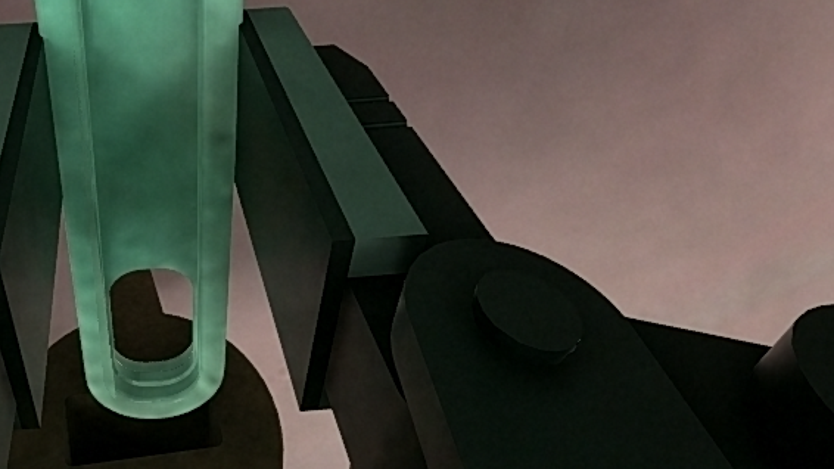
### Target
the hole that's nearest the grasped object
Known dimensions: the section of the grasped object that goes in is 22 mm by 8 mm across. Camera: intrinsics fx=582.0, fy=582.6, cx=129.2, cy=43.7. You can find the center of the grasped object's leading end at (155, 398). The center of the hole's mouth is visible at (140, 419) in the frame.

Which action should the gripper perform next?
Roll the grasped object 4° counterclockwise, as seen from its rear end. Shift the grasped object 3 mm left and 2 mm away from the camera. Then guide it straight in.
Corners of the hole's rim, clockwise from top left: (63, 396), (207, 378), (224, 445), (64, 467)
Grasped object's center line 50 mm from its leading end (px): (144, 135)
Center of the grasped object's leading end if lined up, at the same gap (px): (139, 386)
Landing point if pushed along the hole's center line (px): (156, 432)
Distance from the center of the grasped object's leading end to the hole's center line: 3 mm
